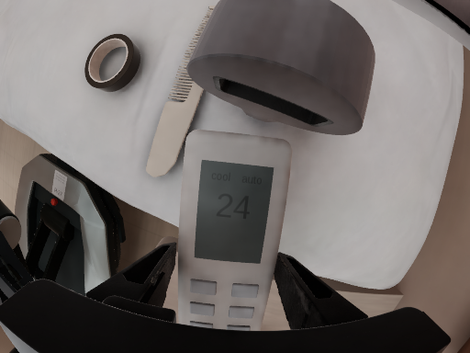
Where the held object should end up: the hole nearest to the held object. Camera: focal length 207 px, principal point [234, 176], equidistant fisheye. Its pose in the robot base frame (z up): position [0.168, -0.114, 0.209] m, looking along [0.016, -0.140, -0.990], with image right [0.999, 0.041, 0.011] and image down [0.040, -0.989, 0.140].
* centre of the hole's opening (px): [272, 102]
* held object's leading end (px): [240, 135]
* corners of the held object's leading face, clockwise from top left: [190, 127], [291, 139], [281, 142], [196, 133]
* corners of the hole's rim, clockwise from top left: [218, 77], [330, 120], [312, 125], [220, 90]
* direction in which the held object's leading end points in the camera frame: [0.11, -0.99, -0.07]
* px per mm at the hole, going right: 2.0
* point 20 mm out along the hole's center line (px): [259, 139]
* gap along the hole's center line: 2.1 cm
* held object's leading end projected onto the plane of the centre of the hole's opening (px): [254, 96]
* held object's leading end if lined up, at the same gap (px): [258, 141]
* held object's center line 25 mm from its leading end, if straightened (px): [224, 182]
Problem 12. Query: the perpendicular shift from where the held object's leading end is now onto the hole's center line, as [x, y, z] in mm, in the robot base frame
[9.3, -2.8, 0.5]
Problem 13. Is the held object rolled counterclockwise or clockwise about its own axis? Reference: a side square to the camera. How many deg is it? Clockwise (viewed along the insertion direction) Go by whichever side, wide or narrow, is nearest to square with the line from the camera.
2 degrees clockwise
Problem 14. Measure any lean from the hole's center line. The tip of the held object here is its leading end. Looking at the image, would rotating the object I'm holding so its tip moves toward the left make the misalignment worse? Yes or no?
Yes
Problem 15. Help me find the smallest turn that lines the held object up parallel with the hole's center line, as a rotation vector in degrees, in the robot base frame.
[4, -1, -13]
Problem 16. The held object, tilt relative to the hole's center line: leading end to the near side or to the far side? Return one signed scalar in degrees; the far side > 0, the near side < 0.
+3
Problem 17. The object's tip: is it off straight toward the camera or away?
Away, by 3°.
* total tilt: 13 degrees
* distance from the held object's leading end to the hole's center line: 1.0 cm
